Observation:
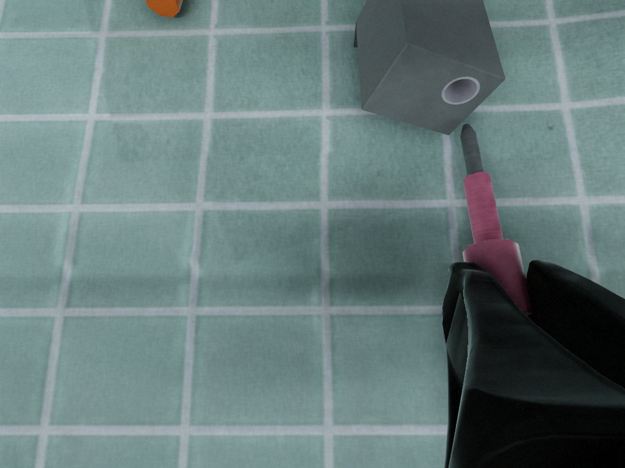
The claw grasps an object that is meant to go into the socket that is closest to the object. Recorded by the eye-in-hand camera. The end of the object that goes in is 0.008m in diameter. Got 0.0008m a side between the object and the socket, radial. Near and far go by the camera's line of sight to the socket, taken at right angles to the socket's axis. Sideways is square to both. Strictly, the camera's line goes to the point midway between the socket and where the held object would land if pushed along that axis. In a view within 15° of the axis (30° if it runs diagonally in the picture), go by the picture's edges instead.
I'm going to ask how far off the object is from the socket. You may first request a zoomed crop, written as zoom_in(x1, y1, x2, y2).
zoom_in(400, 60, 560, 220)
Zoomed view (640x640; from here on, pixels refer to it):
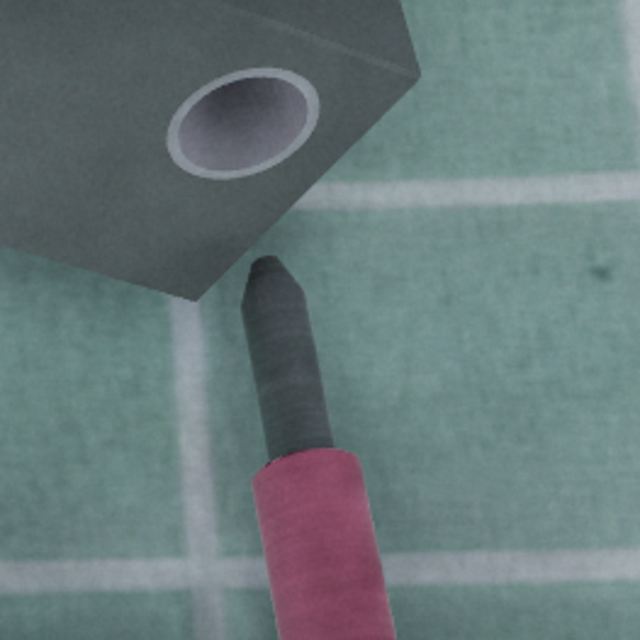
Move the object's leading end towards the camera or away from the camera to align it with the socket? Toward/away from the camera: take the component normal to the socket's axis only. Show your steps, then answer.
Leading end at x=264, y=260, socket at x=242, y=125
Gap along the axis ≈ 5.4 mm
Pushed straight in, it lands at x=254, y=210
Its miss has a component of 85.0 px away from the camera
Scale that way ≈ 8.52 px/mm
Offset = 85.0 / 8.52 = 10.0 mm
Answer: Towards
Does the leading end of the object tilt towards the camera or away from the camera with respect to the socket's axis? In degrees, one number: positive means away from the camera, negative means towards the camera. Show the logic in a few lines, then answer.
If it were straight, the object would be seen about 51° from end-on
It's seen about 58° from end-on
Its rear end leans 58 - 51 = 7° away from the camera, so its leading end points towards the camera
Answer: -7
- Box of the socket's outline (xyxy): [177, 76, 307, 171]
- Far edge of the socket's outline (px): x=251, y=167
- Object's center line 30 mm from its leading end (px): x=329, y=597
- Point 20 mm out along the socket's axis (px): x=285, y=327
